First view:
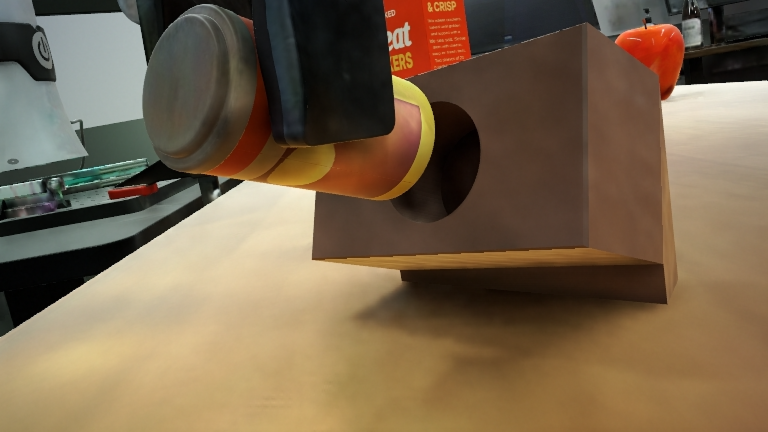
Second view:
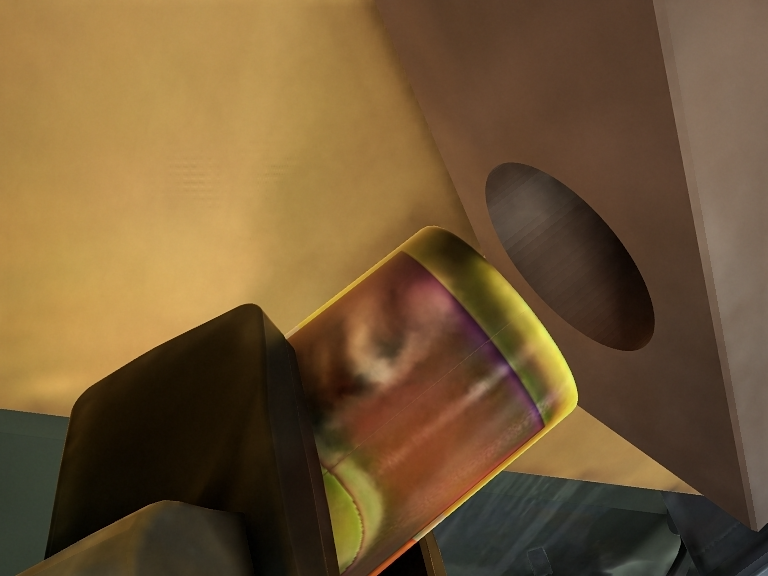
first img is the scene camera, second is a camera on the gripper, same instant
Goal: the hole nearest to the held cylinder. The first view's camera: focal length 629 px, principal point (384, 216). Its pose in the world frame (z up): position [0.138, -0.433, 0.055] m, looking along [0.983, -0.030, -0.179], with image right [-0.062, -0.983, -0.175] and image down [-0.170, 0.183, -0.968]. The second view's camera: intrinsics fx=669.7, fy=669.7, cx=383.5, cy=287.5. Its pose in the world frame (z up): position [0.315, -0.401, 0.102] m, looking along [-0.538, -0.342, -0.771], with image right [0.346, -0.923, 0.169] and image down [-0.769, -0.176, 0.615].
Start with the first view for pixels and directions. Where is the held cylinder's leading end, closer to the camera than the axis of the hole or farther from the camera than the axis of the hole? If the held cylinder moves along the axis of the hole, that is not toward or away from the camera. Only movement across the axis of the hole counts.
farther

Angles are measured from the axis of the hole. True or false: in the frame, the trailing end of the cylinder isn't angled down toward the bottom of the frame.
False

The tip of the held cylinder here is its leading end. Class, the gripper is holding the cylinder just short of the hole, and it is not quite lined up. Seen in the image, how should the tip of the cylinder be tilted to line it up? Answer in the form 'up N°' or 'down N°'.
down 2°

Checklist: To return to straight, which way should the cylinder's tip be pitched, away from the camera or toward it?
The tip should be pitched 4° toward the camera.

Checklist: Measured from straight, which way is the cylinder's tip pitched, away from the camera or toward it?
The tip is pitched 4° away from the camera.
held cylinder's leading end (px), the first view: (387, 140)
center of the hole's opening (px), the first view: (429, 162)
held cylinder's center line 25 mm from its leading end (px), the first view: (300, 117)
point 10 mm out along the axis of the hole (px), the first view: (399, 152)
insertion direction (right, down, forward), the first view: [0.70, 0.14, 0.70]
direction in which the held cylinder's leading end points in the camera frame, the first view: [0.66, 0.08, 0.75]
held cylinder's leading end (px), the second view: (499, 314)
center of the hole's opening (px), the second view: (562, 259)
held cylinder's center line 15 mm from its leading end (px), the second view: (398, 395)
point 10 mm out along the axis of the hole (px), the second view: (501, 308)
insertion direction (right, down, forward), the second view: [0.78, -0.59, 0.19]
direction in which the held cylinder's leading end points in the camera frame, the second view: [0.78, -0.61, 0.11]
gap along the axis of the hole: 11.8 mm
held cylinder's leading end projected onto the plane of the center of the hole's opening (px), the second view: (573, 255)
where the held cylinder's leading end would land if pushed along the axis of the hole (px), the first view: (423, 151)
